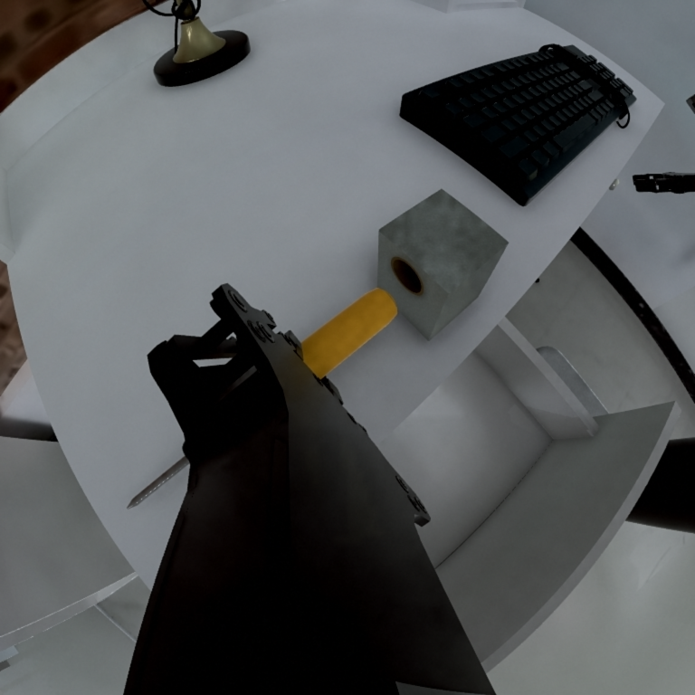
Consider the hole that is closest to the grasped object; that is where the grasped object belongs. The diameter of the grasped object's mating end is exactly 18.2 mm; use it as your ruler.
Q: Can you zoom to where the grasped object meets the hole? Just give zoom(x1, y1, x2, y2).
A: zoom(280, 220, 490, 430)
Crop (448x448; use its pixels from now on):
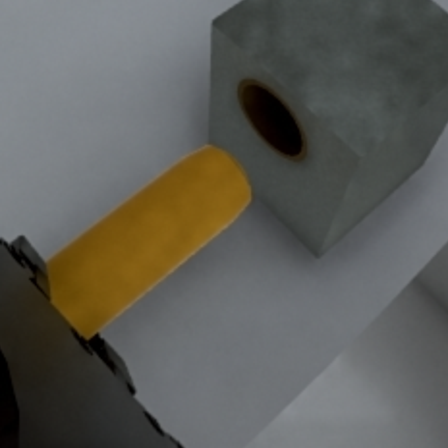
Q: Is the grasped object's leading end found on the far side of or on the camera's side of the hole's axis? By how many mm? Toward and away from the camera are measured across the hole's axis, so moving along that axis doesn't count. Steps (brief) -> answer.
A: Leading end at (234, 169), hole at (271, 120)
Gap along the axis ≈ 14.6 mm
Pushed straight in, it lands at (280, 132)
Its miss has a component of 0.6 px away from the camera
Scale that way ≈ 1.82 px/mm
Offset = 0.6 / 1.82 = 0.3 mm
So: far side, 0.3 mm
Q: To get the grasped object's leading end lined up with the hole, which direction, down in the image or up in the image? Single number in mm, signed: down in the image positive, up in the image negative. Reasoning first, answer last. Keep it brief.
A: Leading end at (234, 169), hole at (271, 120)
Gap along the axis ≈ 14.6 mm
Pushed straight in, it lands at (280, 132)
Its miss has a component of 14.8 px down in the image
Scale that way ≈ 4.34 px/mm
Offset = 14.8 / 4.34 = 3.4 mm
So: -3.4
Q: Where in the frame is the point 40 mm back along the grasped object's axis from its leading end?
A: (93, 279)
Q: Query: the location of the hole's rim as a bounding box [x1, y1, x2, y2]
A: [242, 84, 302, 155]
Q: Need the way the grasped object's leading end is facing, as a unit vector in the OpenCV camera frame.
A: [0.77, -0.61, 0.16]
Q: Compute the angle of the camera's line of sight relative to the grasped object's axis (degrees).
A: 70 degrees
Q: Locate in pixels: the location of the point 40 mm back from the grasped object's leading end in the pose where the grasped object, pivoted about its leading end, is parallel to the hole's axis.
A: (94, 279)
